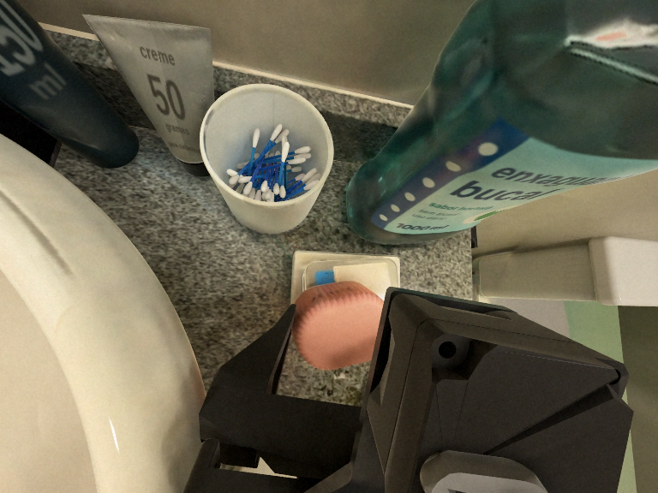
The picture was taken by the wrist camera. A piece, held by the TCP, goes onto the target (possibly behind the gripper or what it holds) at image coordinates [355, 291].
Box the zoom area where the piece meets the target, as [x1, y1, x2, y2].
[160, 170, 430, 440]
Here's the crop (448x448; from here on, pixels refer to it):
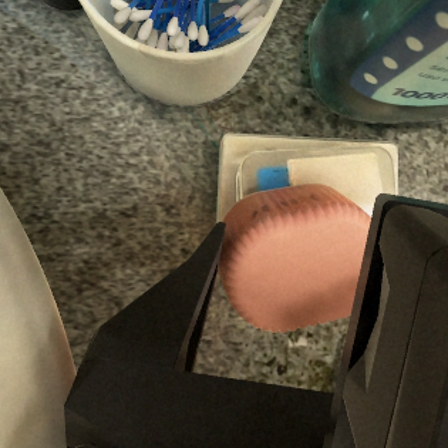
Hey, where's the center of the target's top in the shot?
(323, 200)
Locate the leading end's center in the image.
(288, 239)
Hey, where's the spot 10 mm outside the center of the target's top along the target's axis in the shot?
(330, 200)
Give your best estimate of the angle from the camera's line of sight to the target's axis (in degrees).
17°
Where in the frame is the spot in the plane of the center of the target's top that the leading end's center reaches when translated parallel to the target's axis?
(286, 238)
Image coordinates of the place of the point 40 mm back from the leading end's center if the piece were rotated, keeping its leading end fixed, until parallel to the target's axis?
(312, 249)
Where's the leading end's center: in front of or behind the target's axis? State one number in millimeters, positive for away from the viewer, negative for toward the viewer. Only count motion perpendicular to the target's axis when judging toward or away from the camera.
-15
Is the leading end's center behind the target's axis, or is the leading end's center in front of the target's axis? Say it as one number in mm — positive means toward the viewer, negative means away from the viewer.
+15
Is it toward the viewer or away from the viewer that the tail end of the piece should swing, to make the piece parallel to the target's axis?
Toward
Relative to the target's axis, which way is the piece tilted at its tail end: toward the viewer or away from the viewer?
Away
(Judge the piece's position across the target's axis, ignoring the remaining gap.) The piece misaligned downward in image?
Yes
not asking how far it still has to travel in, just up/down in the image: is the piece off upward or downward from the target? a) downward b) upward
a
